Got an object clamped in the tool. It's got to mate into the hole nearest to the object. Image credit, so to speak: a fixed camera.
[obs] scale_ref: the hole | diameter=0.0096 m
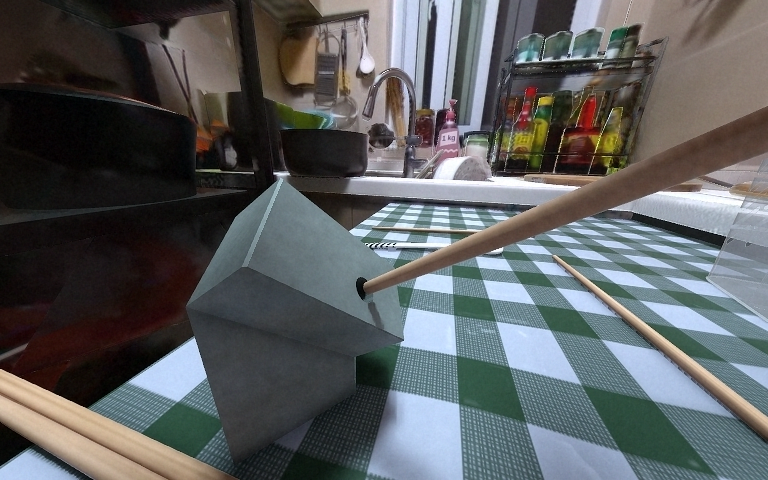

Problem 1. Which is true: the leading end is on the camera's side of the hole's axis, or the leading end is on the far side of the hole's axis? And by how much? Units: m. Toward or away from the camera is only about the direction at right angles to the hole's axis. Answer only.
0.000 m
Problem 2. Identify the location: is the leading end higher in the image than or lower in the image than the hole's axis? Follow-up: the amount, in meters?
0.000 m
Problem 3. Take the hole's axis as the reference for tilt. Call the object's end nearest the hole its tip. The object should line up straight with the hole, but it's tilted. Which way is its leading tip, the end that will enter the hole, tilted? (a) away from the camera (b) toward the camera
a
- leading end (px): [366, 288]
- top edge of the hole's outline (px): [359, 277]
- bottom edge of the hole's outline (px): [370, 302]
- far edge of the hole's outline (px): [371, 286]
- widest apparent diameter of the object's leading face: 13 px
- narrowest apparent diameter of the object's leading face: 9 px
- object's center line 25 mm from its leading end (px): [425, 265]
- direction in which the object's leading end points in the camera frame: [-0.73, 0.39, 0.56]
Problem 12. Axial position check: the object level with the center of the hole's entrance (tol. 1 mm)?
yes
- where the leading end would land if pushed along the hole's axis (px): [364, 289]
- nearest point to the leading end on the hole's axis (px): [366, 288]
